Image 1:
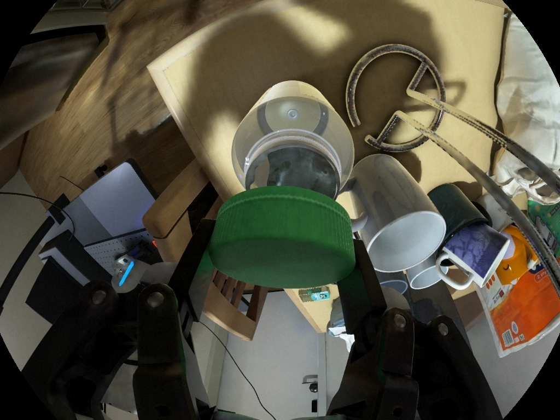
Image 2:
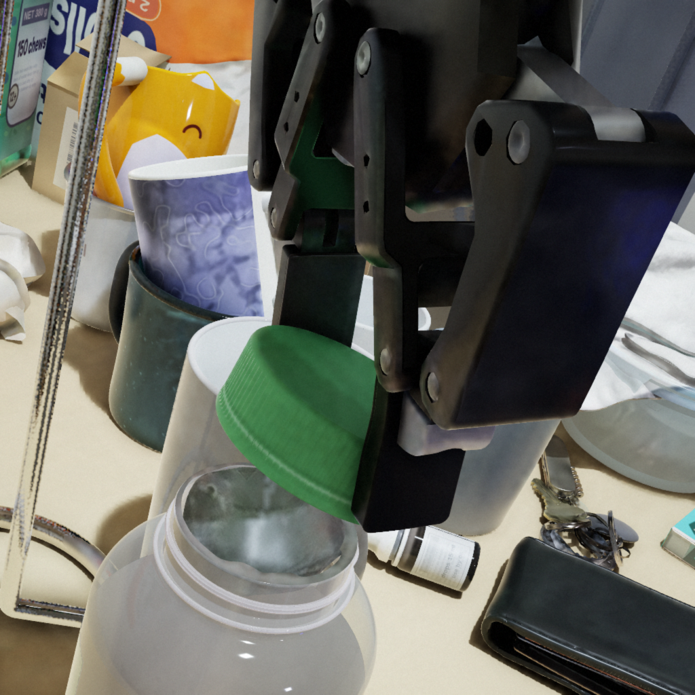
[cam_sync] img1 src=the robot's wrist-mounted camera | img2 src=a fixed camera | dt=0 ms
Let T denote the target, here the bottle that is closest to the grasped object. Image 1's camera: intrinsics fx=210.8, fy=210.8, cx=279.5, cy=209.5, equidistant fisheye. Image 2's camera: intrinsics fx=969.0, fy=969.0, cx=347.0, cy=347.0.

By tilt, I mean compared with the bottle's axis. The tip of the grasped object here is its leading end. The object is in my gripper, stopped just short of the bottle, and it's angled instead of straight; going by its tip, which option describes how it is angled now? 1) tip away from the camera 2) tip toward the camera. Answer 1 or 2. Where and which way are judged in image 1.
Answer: 2
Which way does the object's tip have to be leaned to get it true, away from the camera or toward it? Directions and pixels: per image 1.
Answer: Away
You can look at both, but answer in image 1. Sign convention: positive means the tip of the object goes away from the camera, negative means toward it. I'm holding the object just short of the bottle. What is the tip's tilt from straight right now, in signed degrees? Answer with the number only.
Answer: -14
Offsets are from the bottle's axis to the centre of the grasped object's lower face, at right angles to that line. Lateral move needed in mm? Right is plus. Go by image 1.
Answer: 3 mm
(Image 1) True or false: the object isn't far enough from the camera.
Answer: False
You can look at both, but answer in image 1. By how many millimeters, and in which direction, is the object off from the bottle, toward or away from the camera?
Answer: 7 mm away from the camera
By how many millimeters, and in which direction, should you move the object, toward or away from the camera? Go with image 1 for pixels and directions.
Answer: 7 mm toward the camera
